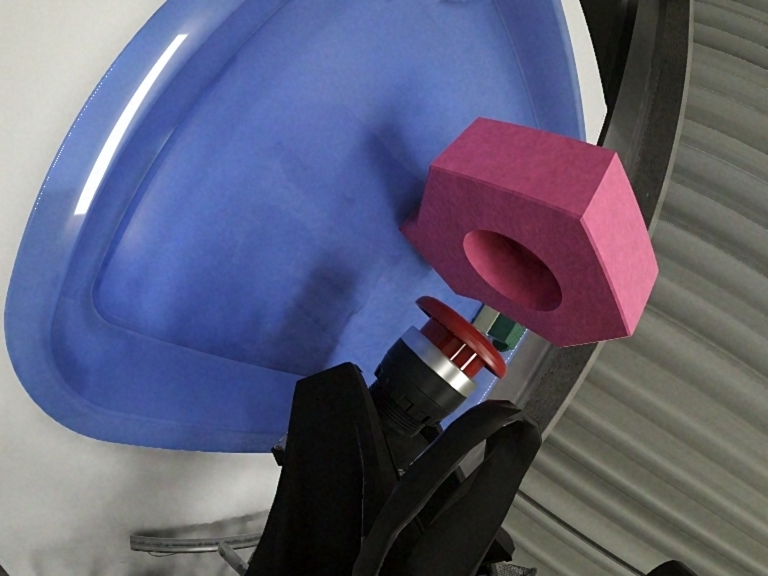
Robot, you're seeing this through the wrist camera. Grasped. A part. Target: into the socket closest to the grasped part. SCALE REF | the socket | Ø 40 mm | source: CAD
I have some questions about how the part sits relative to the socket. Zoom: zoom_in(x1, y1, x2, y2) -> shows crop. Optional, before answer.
zoom_in(280, 150, 640, 510)
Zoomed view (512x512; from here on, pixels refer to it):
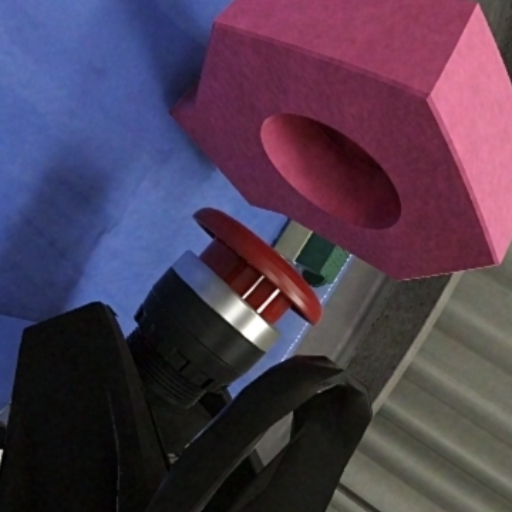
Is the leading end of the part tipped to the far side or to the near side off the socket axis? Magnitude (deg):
9 degrees to the near side
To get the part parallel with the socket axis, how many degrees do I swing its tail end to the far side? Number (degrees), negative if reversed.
-9
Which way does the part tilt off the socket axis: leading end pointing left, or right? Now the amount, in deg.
4 degrees right
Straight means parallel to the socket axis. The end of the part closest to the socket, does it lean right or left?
It leans right.
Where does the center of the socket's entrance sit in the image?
(328,175)
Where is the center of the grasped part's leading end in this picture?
(271,250)
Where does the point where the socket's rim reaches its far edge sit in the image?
(310,200)
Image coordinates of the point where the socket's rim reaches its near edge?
(352,140)
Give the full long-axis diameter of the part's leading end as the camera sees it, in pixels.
138
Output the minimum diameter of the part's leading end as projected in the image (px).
15
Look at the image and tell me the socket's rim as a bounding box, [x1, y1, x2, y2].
[260, 113, 401, 229]
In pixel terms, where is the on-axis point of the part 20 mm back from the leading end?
(211,317)
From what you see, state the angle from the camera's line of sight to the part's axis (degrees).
84
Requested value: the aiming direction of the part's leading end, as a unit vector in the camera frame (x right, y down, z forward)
[0.67, -0.74, 0.02]
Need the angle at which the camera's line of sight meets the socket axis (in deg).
64
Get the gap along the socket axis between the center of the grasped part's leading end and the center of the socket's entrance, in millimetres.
23.3
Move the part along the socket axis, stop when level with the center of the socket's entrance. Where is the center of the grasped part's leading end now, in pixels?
(327,174)
